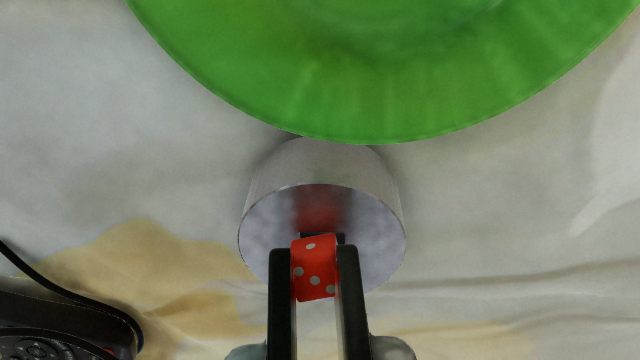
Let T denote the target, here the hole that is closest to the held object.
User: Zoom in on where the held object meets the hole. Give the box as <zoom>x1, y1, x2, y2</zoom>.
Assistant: <zoom>250, 200, 360, 310</zoom>
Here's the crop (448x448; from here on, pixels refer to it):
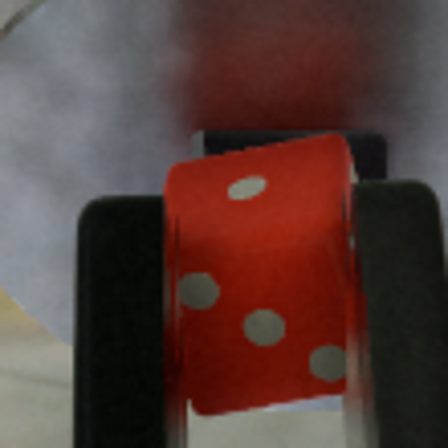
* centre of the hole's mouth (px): (290, 200)
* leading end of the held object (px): (277, 221)
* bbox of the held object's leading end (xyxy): [164, 124, 387, 314]
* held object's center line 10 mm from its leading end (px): (269, 287)
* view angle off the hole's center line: 46°
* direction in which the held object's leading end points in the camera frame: [0.06, -0.35, 0.93]
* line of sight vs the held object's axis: 31°
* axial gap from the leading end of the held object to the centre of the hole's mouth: 2.3 mm
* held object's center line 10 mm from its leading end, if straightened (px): (271, 315)
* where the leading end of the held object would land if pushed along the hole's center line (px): (278, 201)
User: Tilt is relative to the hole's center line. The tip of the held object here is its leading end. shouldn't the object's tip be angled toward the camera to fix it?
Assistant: yes
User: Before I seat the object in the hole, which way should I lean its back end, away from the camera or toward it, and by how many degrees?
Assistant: Away from the camera, by 16 degrees.
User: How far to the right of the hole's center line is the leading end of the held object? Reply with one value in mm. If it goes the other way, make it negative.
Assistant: -1.0
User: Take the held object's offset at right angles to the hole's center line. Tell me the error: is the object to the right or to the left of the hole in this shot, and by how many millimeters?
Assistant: To the left, 1.0 millimeters
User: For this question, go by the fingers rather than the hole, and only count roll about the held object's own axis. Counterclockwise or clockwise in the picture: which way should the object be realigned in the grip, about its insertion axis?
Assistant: clockwise
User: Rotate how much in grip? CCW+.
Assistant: -13°
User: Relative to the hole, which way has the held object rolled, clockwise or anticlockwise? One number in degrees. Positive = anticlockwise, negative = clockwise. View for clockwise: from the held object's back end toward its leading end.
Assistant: 14
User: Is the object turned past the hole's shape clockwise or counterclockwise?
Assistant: counterclockwise
